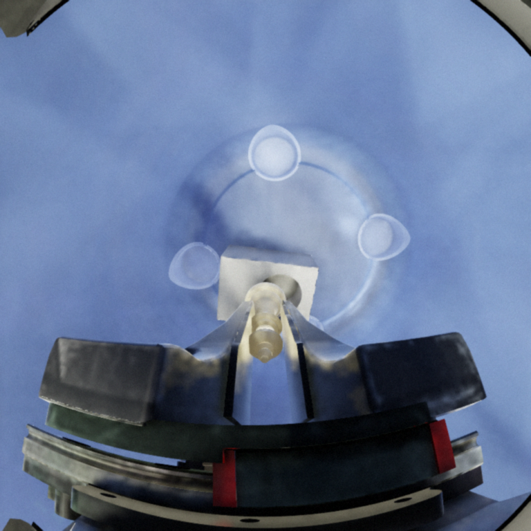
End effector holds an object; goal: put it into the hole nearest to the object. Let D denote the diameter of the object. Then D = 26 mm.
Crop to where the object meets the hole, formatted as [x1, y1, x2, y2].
[190, 200, 370, 380]
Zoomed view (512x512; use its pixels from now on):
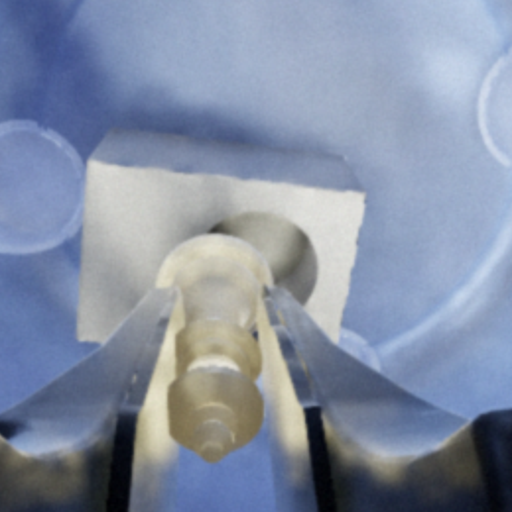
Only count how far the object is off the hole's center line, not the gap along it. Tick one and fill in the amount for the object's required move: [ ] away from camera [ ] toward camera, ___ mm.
Away from camera, 3.1 mm
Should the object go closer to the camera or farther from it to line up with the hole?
Farther
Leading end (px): (215, 287)
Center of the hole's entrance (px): (255, 271)
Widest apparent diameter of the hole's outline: 126 px
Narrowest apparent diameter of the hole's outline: 115 px
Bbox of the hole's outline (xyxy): [192, 211, 318, 327]
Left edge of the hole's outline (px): (192, 273)
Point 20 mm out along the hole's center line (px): (259, 305)
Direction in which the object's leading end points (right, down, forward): [0.01, -0.29, 0.96]
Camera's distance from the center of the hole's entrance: 18.2 cm
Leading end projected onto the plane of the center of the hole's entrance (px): (215, 260)
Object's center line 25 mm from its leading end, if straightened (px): (213, 339)
